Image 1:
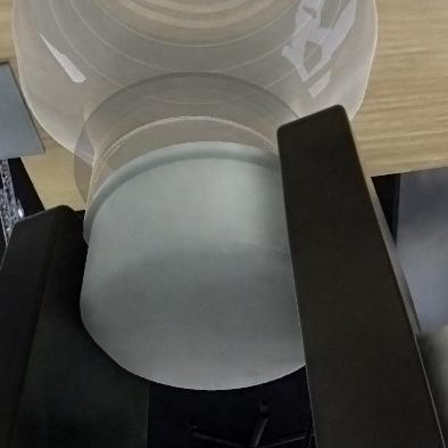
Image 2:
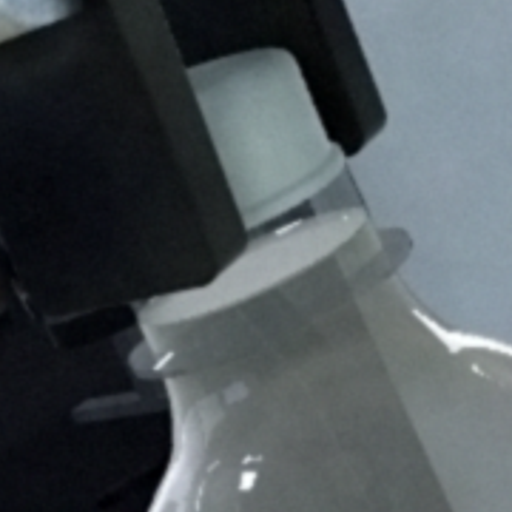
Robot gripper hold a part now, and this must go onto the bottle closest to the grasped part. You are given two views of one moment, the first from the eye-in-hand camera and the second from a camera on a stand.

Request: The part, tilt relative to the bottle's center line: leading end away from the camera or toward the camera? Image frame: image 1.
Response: Away

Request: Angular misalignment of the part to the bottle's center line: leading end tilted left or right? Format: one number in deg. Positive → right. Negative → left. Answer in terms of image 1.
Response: 2

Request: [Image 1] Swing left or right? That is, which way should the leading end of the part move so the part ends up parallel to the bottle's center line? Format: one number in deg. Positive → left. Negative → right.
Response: 2

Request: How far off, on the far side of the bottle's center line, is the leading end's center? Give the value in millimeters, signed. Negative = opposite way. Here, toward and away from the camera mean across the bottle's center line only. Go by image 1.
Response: 0

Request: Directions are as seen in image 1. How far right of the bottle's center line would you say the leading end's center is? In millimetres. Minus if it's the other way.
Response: 2
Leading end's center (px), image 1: (211, 242)
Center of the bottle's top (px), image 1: (194, 197)
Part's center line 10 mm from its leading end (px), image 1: (211, 312)
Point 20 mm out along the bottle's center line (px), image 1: (195, 342)
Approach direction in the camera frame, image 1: [-0.05, -0.64, 0.76]
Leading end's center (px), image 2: (207, 211)
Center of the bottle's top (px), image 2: (251, 265)
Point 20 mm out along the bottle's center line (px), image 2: (166, 82)
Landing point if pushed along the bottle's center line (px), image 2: (237, 274)
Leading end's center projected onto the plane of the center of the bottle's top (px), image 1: (209, 198)

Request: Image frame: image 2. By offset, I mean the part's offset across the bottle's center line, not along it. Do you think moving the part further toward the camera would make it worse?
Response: Yes
